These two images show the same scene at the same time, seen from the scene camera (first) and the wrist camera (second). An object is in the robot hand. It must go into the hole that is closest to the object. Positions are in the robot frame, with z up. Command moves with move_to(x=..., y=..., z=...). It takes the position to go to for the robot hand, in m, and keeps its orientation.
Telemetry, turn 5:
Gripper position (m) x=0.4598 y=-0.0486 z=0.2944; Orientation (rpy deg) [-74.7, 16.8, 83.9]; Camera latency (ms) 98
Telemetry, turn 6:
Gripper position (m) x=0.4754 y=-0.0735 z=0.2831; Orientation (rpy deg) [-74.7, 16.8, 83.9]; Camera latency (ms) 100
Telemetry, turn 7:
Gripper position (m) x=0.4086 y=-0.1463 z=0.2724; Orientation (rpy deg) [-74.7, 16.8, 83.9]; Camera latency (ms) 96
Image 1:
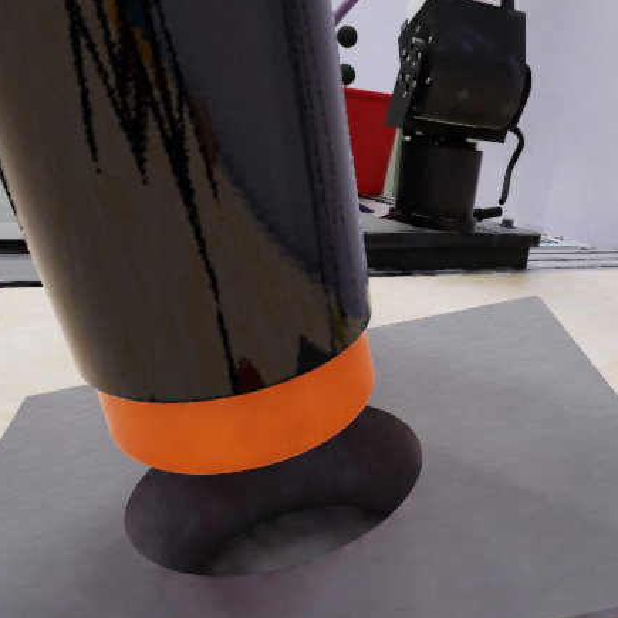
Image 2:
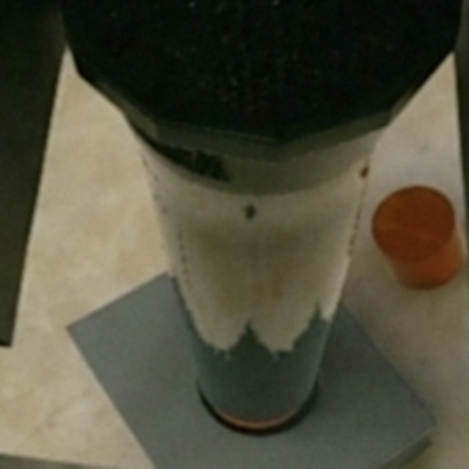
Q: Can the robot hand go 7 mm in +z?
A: move_to(x=0.4086, y=-0.1463, z=0.2794)

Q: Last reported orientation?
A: [-74.7, 16.8, 83.9]

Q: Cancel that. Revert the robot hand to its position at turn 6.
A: move_to(x=0.4754, y=-0.0735, z=0.2831)
